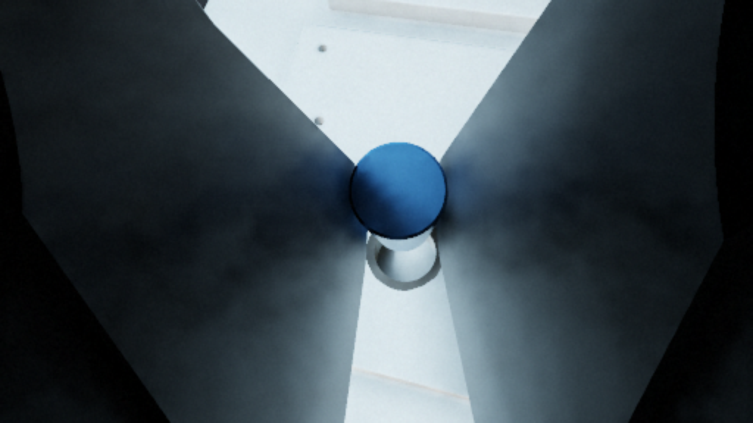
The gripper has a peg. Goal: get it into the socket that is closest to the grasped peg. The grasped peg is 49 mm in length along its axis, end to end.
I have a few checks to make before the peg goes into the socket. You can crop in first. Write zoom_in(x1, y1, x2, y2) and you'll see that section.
zoom_in(220, 0, 590, 370)
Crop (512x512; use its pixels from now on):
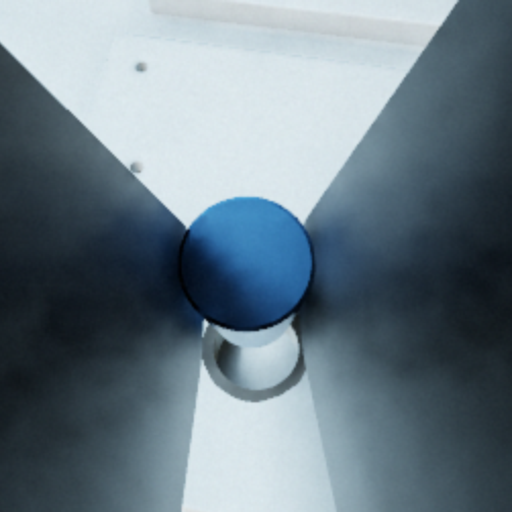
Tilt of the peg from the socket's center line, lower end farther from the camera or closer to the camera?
Farther
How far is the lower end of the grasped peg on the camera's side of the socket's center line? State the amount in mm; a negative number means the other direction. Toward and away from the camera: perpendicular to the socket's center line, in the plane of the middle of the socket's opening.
-4.6
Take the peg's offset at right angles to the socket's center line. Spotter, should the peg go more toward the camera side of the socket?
Yes
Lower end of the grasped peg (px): (251, 306)
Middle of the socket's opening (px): (256, 348)
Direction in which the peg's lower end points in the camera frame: [0.07, 0.12, 0.99]
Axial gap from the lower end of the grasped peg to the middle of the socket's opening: 10.9 mm
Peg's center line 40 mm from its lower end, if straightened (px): (239, 190)
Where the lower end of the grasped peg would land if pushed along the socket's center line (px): (253, 326)
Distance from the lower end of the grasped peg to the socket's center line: 4.6 mm
